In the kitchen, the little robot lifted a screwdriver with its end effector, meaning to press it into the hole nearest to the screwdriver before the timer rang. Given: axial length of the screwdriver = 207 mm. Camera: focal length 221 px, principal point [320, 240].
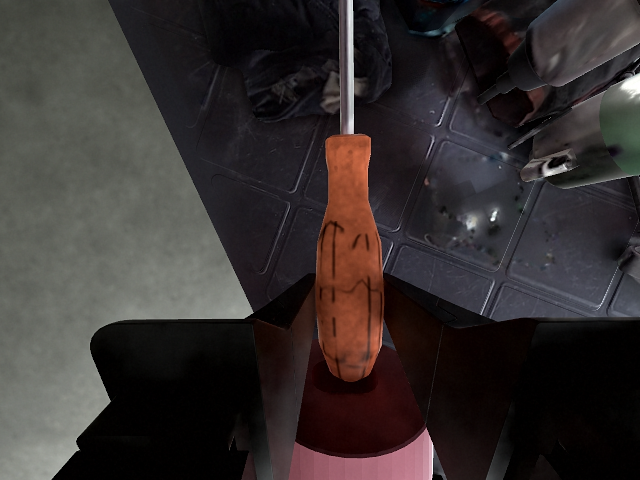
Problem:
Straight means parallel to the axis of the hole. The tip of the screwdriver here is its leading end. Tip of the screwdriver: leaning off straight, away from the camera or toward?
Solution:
Away
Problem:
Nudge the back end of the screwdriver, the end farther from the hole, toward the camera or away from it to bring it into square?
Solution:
Away from it
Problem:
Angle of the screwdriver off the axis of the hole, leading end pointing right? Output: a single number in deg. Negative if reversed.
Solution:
0
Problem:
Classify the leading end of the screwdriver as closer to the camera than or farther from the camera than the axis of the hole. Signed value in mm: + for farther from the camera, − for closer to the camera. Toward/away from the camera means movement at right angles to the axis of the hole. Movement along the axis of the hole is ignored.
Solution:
-0.6
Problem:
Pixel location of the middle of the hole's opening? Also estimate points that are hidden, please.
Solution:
[344, 374]
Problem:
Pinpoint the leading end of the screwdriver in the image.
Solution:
[349, 373]
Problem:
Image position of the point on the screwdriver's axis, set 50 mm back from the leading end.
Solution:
[348, 273]
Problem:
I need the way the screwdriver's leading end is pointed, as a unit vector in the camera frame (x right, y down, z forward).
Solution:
[0.02, 0.99, 0.11]
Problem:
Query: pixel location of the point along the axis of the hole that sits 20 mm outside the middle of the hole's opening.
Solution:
[343, 334]
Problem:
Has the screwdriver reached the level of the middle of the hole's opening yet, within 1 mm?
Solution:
Yes
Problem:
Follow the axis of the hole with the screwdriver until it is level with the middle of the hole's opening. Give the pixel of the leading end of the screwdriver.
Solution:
[349, 375]
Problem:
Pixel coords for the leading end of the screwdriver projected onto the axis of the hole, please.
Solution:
[344, 372]
